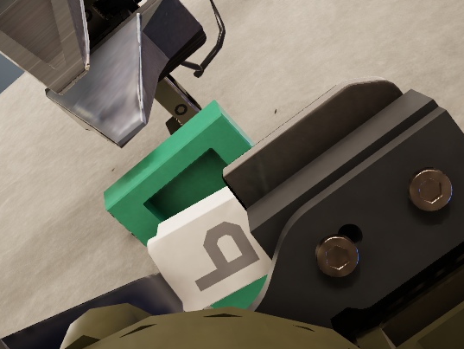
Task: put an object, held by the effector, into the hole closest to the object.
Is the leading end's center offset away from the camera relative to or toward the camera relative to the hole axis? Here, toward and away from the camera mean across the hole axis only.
toward
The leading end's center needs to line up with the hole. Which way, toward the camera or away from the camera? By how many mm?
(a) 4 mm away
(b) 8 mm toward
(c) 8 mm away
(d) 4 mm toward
a
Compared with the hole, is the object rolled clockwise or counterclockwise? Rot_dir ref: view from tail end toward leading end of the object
clockwise
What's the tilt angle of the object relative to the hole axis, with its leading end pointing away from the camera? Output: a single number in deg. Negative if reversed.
+15
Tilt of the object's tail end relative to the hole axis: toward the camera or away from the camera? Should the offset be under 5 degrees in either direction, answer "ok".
toward
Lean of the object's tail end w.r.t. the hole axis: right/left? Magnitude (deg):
5 degrees left
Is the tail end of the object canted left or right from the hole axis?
left
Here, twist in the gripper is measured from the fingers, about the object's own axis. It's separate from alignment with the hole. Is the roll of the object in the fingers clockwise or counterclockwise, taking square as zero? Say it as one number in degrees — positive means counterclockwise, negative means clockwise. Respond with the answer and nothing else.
-7
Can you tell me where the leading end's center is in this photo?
[216, 238]
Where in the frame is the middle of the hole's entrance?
[203, 202]
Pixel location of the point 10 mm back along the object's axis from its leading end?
[217, 252]
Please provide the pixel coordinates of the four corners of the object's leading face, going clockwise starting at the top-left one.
[157, 224], [233, 182], [274, 251], [199, 292]
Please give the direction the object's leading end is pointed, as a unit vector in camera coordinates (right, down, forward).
[0.01, -0.15, 0.99]
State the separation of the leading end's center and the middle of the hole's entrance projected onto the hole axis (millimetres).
24
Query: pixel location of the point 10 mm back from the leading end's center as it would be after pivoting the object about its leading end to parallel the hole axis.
[223, 259]
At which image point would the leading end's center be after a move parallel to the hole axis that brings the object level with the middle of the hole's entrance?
[200, 192]
